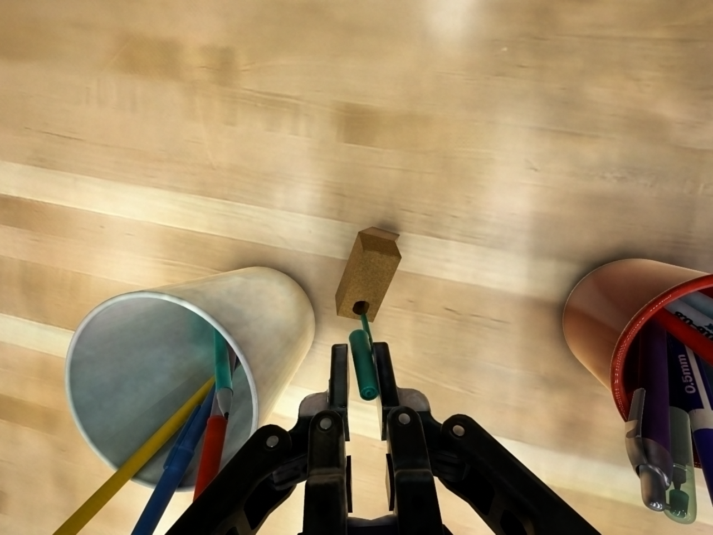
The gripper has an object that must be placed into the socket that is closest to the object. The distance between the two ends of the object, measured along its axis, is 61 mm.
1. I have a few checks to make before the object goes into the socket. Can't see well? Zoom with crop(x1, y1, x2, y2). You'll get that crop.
crop(330, 270, 430, 370)
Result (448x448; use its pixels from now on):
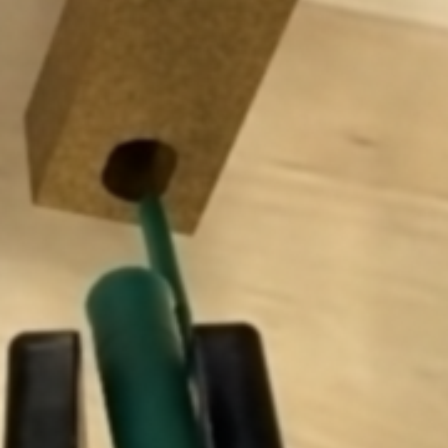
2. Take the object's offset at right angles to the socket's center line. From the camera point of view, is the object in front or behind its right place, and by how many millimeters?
Behind, 3.8 mm
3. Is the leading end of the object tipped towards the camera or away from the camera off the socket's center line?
Away
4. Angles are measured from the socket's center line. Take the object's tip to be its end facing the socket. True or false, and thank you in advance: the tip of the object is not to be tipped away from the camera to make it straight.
True
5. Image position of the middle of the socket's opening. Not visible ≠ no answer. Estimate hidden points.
(138, 170)
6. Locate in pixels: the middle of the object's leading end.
(148, 203)
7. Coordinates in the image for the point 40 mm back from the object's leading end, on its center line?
(191, 410)
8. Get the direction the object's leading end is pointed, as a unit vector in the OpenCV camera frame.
[-0.09, -0.41, 0.91]
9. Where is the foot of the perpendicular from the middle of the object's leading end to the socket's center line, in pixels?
(140, 180)
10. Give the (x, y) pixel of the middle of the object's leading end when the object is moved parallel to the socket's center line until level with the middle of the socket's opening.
(146, 193)
